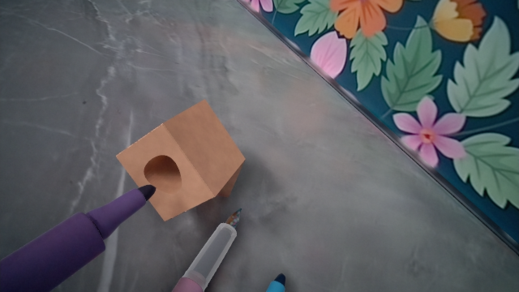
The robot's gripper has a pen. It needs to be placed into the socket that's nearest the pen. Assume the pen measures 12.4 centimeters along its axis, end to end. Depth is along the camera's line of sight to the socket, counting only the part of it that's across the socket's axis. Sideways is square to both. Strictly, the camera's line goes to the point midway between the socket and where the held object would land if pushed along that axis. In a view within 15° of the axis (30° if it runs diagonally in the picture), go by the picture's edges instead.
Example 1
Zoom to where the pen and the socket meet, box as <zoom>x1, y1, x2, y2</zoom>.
<zoom>40, 12, 320, 292</zoom>
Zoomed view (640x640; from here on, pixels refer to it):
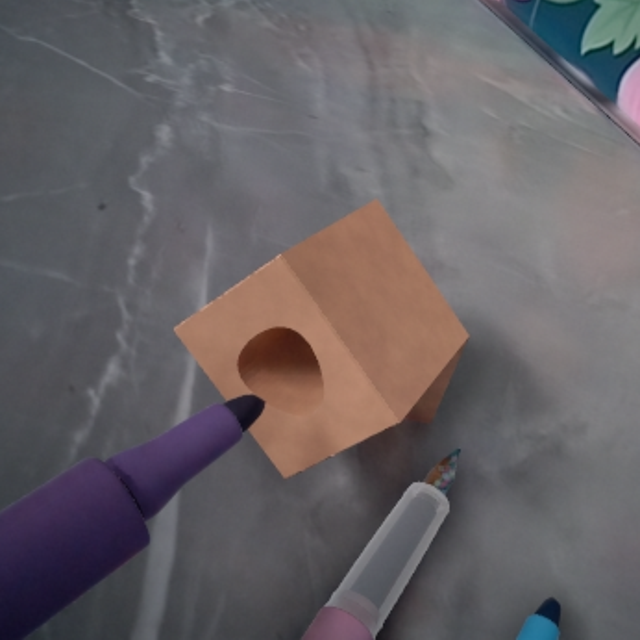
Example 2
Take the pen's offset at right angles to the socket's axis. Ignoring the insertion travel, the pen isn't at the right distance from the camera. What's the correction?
Move it farther from the camera.
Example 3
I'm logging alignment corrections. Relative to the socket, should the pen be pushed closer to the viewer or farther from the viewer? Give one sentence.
It should be pushed farther from the viewer.
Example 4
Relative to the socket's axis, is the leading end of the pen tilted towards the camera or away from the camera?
towards
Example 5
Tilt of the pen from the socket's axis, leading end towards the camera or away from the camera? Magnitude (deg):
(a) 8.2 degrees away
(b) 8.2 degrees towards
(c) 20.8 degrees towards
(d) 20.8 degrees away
c
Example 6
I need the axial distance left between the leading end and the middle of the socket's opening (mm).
11.3 mm
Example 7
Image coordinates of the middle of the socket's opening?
(282,372)
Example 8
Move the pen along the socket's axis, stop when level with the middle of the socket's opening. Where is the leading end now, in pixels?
(300,368)
